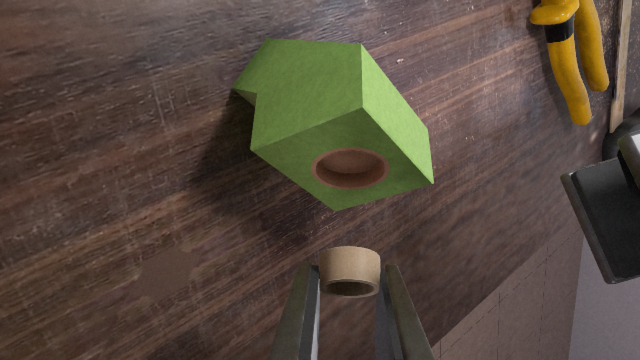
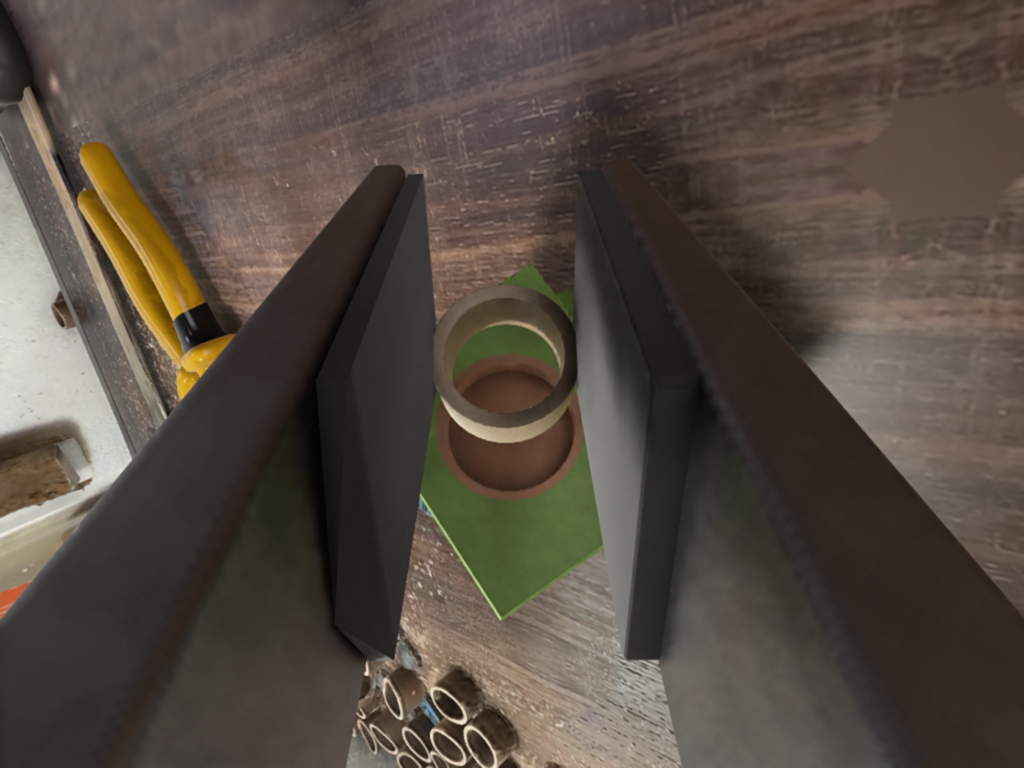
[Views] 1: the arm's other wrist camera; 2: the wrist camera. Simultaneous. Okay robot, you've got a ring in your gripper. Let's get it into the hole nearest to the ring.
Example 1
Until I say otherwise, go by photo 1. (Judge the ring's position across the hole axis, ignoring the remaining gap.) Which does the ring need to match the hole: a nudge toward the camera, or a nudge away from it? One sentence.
It needs a nudge toward the camera.
